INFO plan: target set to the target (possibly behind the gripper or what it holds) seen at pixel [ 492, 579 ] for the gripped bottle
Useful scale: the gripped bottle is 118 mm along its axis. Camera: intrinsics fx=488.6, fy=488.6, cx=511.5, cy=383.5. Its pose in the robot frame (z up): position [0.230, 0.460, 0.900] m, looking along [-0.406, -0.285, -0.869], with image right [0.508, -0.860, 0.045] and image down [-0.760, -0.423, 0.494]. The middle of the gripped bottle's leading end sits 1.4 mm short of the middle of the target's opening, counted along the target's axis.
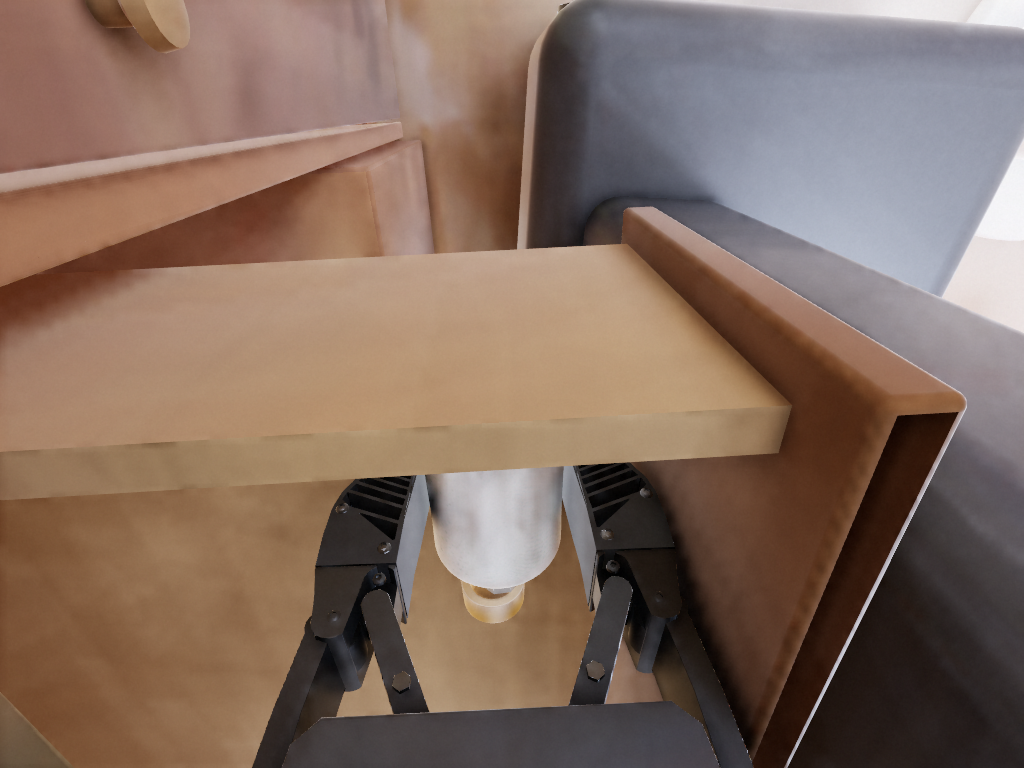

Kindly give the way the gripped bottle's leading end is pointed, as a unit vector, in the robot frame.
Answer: [-0.85, -0.53, 0.00]
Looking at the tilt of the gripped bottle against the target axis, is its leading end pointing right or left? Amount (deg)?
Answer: 0°
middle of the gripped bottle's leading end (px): (500, 576)
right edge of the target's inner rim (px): (515, 577)
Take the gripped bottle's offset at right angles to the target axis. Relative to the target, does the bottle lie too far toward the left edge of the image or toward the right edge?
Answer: It lies too far toward the right edge.
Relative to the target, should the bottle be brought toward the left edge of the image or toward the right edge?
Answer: It should be brought toward the left edge.
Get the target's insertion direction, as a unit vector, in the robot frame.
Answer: [-0.85, -0.53, 0.01]
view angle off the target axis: 39°
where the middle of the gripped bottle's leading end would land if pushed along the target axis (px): (500, 578)
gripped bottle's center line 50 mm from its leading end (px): (495, 487)
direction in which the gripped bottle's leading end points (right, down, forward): [0.02, 0.87, 0.50]
